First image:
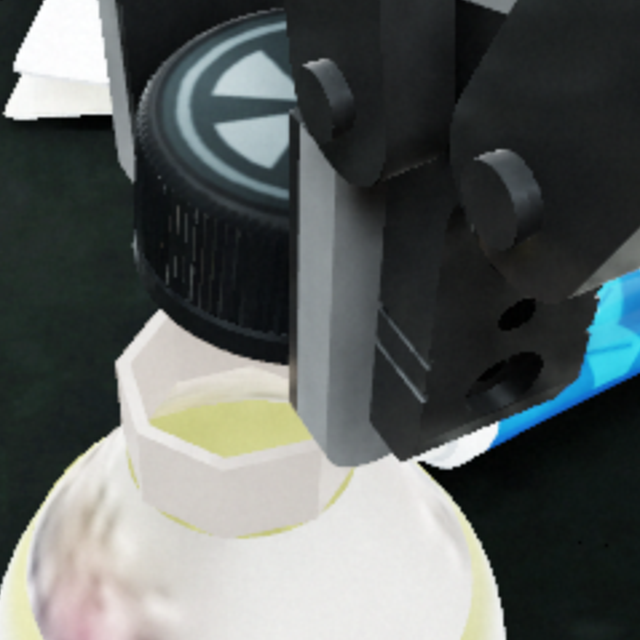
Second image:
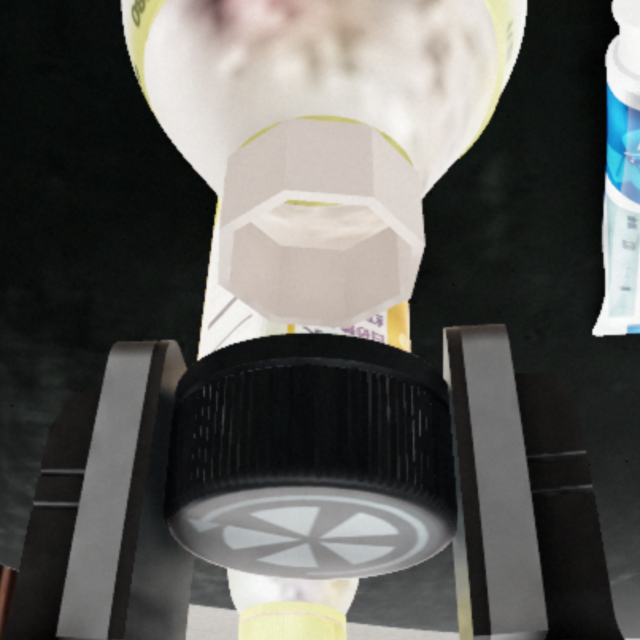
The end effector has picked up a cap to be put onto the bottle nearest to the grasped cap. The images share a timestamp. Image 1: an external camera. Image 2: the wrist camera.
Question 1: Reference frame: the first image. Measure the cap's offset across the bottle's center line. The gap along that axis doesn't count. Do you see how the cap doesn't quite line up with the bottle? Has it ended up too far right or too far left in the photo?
It's ended up too far right.
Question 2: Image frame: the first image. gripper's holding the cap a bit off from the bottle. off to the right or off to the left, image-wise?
to the right
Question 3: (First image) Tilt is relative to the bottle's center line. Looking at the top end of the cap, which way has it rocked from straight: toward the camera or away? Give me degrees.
Away from the camera, 2°
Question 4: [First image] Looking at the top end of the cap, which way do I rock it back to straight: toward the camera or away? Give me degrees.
Toward the camera, 2°
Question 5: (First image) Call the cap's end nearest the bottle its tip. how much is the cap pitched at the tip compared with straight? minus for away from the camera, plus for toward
+2°
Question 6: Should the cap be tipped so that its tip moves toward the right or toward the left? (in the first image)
Its tip should move toward the right.
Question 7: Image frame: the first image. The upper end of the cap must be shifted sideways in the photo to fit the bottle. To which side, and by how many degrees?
Left, 4°
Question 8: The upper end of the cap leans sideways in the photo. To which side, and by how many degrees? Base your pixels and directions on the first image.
Right, 4°
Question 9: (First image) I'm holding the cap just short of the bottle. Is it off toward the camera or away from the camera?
It's off away from the camera.
